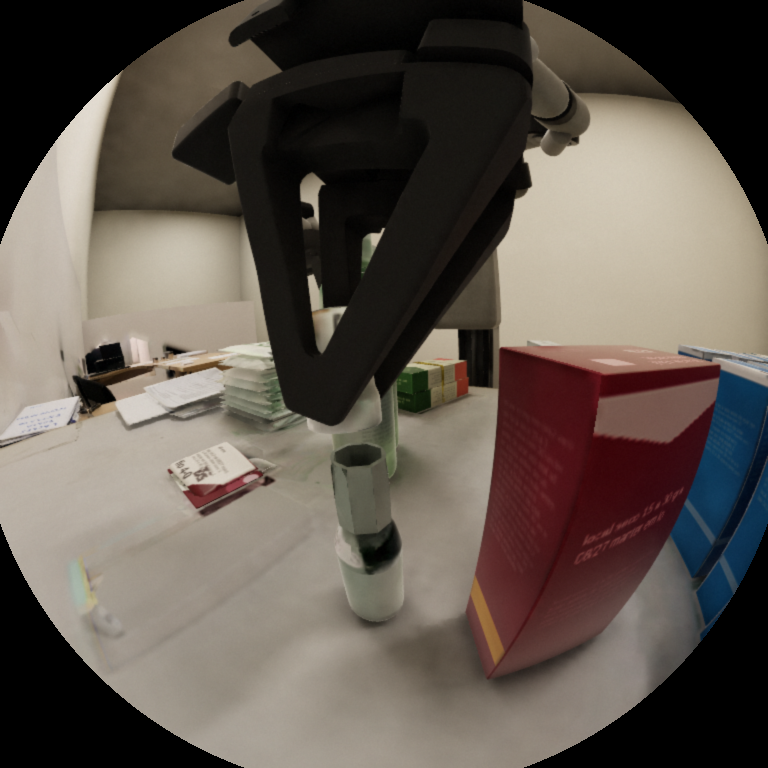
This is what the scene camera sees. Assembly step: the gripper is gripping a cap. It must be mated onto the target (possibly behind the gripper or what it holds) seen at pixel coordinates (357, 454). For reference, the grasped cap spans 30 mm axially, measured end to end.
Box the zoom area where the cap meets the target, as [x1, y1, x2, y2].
[230, 250, 470, 490]
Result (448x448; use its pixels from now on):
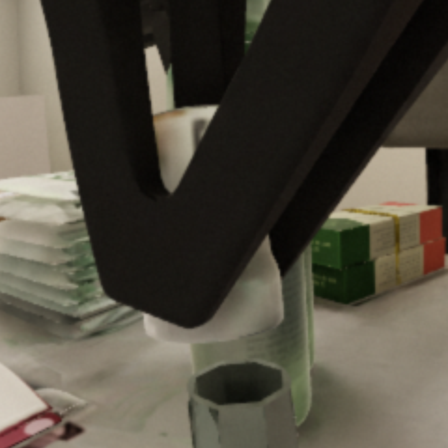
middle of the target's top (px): (238, 382)
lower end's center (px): (214, 326)
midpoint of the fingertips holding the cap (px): (197, 296)
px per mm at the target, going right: 6.6
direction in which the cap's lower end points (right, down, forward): [0.09, 0.99, 0.06]
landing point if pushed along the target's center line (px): (221, 387)
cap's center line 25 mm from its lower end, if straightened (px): (198, 149)
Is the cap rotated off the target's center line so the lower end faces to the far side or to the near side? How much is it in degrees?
near side, 9°
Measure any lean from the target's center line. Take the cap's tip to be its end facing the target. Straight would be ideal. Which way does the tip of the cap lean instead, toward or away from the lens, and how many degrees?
Toward the lens, 9°
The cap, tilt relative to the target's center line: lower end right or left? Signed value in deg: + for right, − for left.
+1
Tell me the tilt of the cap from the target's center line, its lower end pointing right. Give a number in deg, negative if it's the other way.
+1
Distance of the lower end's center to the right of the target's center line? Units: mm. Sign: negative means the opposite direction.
-2.6
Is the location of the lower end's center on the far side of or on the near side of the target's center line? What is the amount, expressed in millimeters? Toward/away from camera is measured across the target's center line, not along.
near side, 1.2 mm
